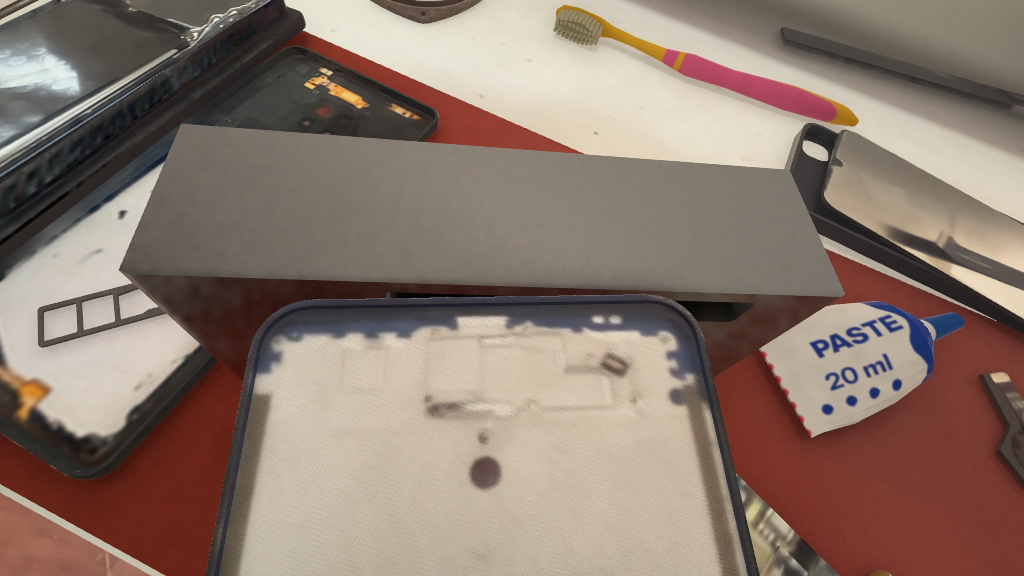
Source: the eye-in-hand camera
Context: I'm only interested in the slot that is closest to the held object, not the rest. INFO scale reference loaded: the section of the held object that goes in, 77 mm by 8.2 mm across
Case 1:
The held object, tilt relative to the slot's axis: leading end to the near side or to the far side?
Near side
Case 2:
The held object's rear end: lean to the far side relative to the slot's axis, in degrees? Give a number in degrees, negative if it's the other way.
+4.3
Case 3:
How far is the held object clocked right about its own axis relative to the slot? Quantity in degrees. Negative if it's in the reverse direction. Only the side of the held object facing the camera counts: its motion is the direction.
-4.4
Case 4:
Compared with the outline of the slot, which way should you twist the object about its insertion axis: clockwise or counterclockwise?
Twist it clockwise.
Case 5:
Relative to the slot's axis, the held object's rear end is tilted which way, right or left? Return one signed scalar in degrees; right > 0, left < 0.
-0.1
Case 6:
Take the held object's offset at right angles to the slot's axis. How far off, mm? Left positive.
18.0 mm
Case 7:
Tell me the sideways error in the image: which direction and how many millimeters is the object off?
Left, 18.0 mm
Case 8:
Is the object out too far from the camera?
No
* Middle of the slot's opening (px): (576, 308)
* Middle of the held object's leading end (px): (484, 303)
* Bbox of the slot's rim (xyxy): [385, 292, 757, 322]
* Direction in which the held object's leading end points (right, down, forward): [-0.05, -0.90, 0.42]
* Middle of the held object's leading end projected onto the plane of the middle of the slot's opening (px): (483, 281)
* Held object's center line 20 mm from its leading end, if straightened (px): (486, 412)
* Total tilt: 4.3°
